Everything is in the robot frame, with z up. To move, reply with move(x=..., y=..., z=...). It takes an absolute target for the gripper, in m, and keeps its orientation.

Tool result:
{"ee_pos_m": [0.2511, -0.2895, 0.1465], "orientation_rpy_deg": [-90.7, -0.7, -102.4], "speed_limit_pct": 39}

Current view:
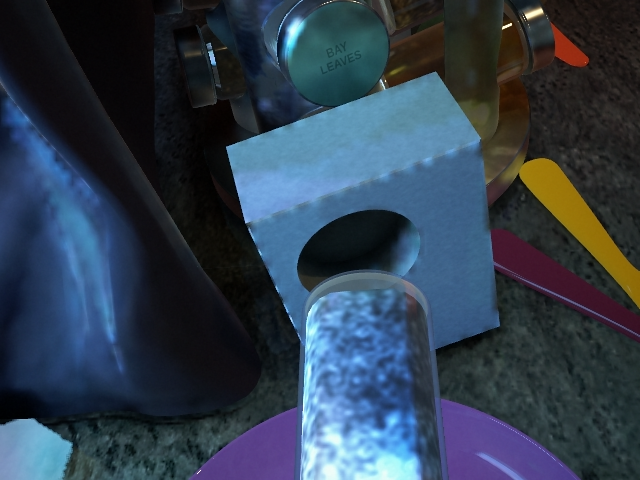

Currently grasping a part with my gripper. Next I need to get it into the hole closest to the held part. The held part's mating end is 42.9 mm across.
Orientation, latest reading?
[-90.7, -0.7, -102.4]
